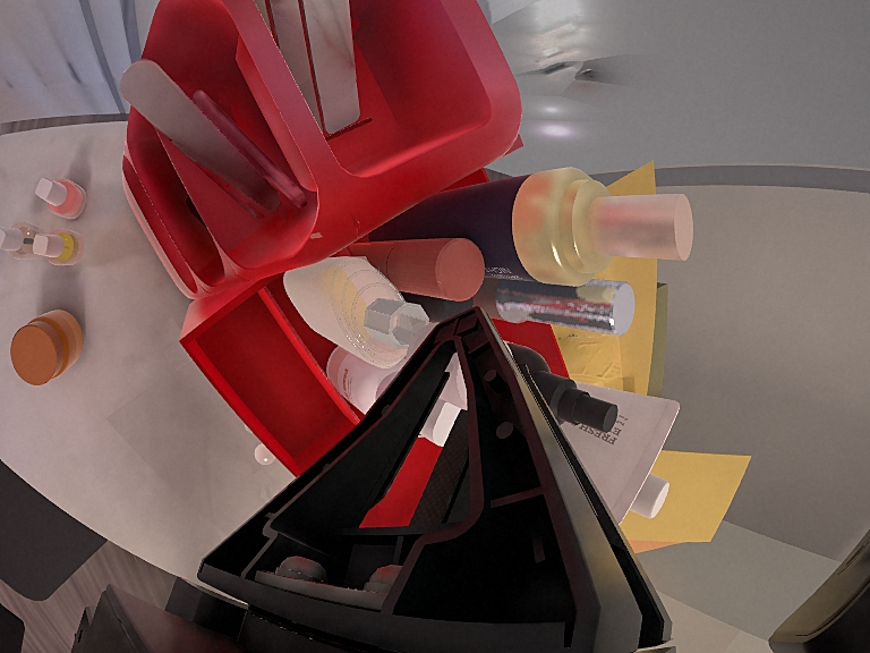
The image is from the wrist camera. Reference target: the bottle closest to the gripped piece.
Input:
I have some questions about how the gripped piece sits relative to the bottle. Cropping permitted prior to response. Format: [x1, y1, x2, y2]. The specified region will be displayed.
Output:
[330, 290, 480, 440]
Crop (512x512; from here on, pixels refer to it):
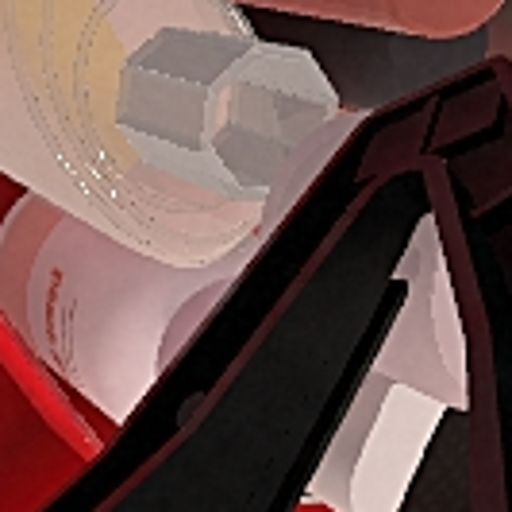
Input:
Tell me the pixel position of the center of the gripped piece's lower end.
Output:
(363,229)
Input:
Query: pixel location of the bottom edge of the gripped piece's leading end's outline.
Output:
(327,343)
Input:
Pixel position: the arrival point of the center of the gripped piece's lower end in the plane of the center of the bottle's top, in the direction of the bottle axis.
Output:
(254,187)
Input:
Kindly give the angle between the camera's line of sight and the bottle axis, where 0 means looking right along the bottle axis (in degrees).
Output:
32.7
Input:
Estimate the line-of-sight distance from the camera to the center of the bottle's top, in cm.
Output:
12.8 cm
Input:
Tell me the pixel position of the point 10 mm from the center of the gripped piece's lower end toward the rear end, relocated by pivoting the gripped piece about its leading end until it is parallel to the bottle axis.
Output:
(433,256)
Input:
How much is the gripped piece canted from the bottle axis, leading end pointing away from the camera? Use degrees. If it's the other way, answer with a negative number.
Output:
+2.5
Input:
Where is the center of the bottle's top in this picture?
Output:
(270,124)
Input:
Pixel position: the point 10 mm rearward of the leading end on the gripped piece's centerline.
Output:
(430,251)
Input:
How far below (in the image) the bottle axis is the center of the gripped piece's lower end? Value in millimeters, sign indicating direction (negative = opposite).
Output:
+6.5
